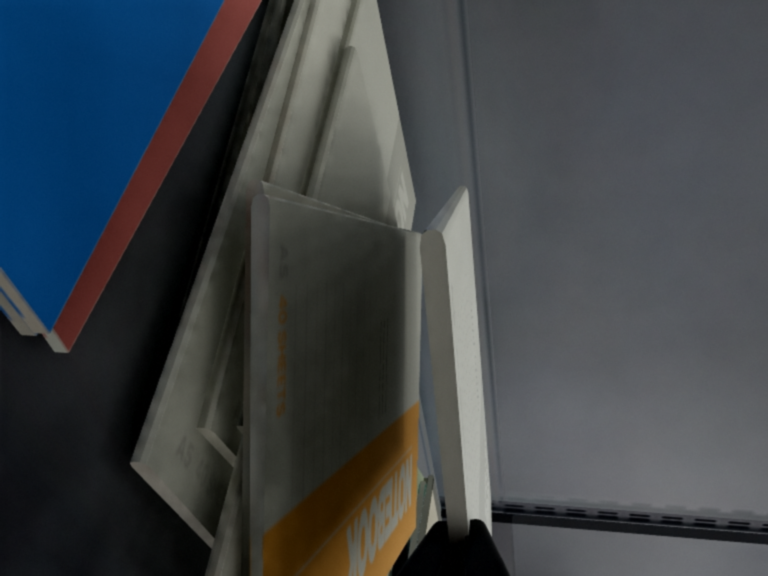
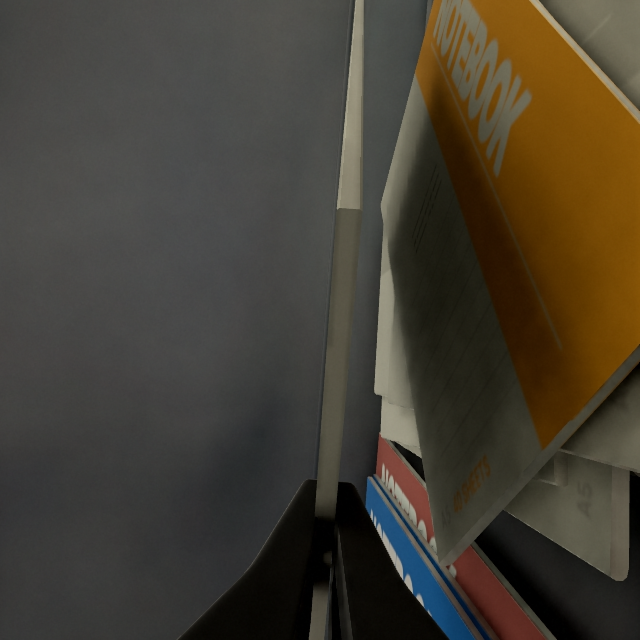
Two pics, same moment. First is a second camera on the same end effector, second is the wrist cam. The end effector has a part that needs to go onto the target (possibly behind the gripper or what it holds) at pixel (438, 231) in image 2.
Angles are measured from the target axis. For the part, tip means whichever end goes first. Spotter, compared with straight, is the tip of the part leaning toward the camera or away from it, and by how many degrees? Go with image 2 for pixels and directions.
Toward the camera, 8°

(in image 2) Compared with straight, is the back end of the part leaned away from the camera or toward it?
Away from the camera

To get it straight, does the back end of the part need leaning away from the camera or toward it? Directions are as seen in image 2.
Toward the camera

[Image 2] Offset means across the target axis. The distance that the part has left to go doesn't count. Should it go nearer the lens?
No

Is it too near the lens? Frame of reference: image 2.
Yes

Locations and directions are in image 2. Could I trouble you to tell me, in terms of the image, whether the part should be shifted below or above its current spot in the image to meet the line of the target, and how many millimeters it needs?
Above, 13 mm

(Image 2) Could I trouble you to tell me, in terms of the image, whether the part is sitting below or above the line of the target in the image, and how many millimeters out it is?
Below, 13 mm
